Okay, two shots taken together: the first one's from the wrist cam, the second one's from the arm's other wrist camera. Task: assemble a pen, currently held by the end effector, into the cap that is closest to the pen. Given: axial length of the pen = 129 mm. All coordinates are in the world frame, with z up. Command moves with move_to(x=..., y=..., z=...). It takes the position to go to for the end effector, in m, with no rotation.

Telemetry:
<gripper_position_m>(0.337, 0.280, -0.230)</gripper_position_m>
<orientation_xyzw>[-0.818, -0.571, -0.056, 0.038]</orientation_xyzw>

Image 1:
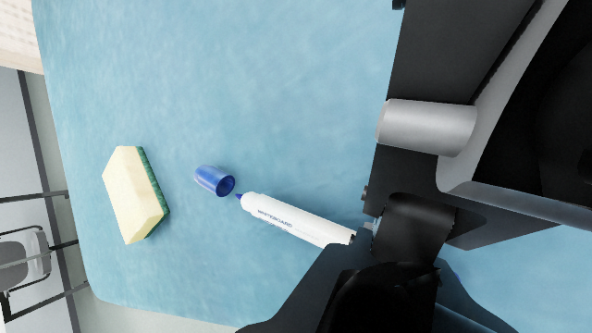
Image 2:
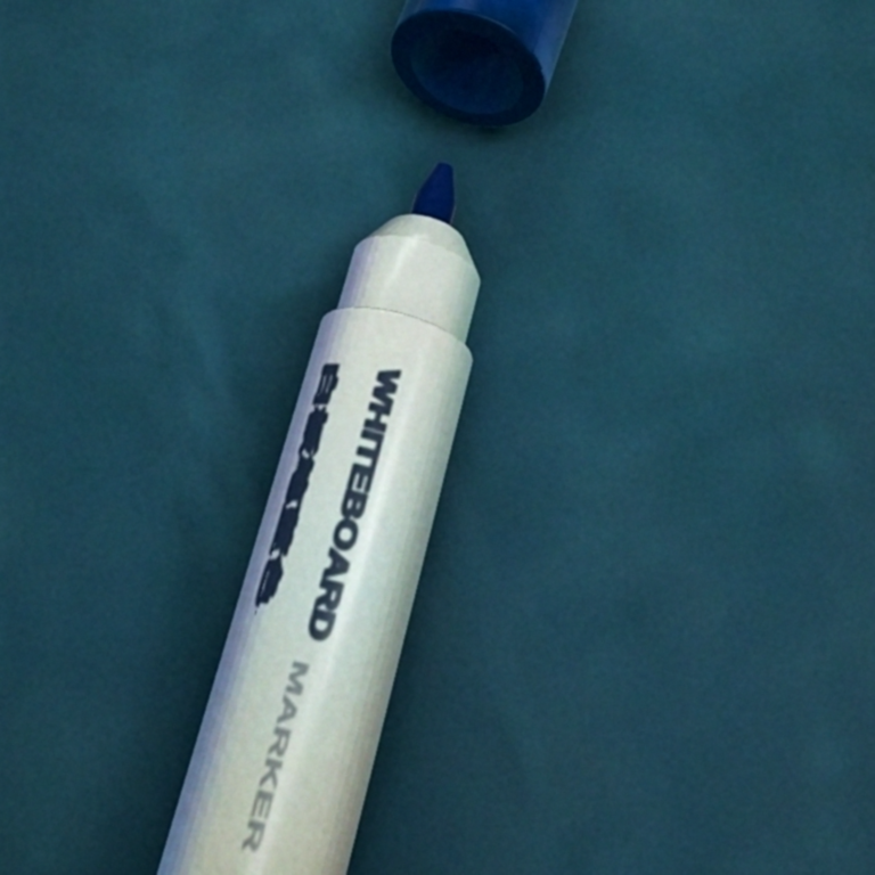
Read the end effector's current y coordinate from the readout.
0.280
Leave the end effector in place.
move_to(x=0.337, y=0.280, z=-0.230)
